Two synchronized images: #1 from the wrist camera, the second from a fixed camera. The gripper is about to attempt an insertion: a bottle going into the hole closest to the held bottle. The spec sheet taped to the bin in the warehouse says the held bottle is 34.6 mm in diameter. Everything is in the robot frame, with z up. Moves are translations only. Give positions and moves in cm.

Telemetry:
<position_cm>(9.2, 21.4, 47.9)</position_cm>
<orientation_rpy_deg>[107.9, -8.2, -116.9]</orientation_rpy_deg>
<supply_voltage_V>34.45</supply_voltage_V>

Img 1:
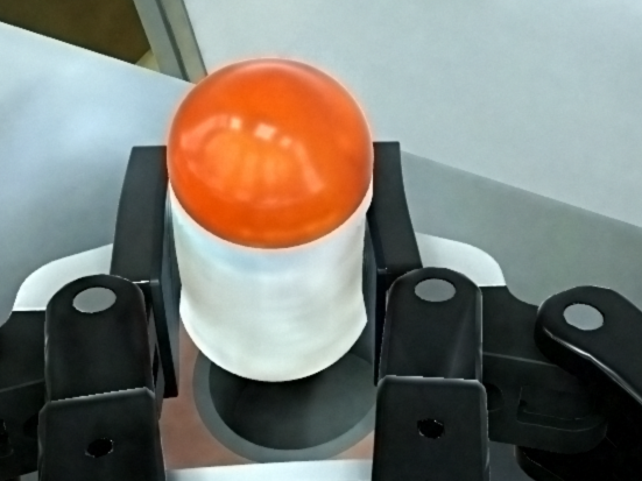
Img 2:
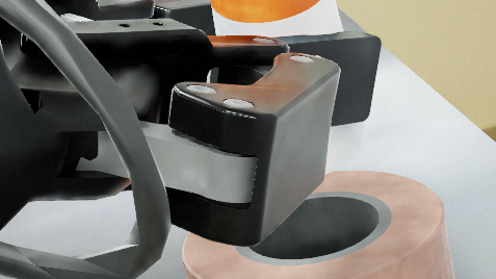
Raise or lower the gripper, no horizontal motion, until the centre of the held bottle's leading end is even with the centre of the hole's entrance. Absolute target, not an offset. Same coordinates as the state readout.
(9.2, 21.4, 45.6)

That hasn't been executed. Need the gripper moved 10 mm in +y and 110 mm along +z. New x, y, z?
(9.2, 22.4, 58.9)
